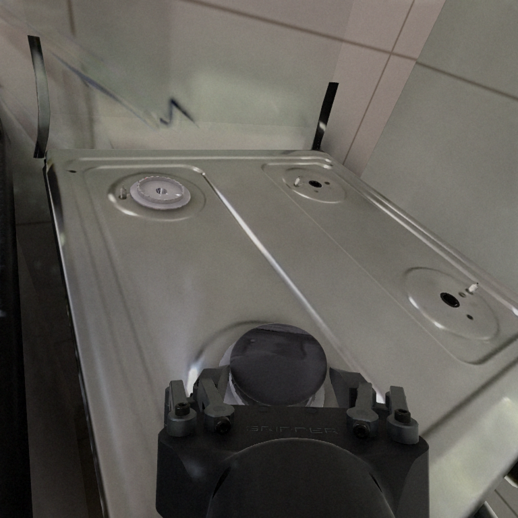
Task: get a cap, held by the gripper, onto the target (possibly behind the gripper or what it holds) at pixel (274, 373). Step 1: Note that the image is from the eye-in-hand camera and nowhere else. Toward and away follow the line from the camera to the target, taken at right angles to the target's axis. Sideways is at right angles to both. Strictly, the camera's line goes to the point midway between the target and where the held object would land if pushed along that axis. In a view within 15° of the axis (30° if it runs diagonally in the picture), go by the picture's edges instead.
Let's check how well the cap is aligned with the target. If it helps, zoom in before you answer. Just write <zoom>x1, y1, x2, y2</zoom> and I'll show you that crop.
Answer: <zoom>210, 300, 370, 460</zoom>
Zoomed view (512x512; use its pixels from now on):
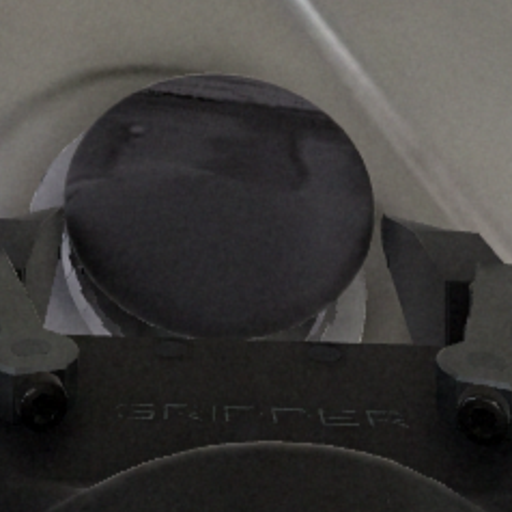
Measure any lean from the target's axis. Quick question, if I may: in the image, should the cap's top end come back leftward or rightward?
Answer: It should come back 16° rightward.
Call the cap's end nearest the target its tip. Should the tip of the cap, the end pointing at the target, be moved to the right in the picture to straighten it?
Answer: No
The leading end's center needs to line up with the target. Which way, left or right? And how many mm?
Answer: right, 2.0 mm
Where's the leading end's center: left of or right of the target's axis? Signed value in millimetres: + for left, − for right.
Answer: 2.0
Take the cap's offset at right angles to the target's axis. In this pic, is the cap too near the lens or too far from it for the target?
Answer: Too far
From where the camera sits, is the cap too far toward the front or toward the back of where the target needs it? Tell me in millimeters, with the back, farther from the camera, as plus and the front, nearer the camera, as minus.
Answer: +3.1 mm
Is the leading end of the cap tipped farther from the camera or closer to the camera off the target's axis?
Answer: closer
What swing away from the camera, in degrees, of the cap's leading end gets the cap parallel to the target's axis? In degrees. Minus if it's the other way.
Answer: 2
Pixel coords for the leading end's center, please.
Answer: (218, 197)
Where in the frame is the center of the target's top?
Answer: (208, 236)
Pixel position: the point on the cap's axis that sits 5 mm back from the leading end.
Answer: (218, 181)
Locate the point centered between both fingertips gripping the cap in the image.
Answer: (218, 220)
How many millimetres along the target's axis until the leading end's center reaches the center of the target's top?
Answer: 10.9 mm
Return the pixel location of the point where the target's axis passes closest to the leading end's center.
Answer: (220, 211)
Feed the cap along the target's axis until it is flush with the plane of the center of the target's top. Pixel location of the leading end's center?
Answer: (205, 221)
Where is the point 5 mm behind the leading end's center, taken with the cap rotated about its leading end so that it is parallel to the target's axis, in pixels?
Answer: (224, 185)
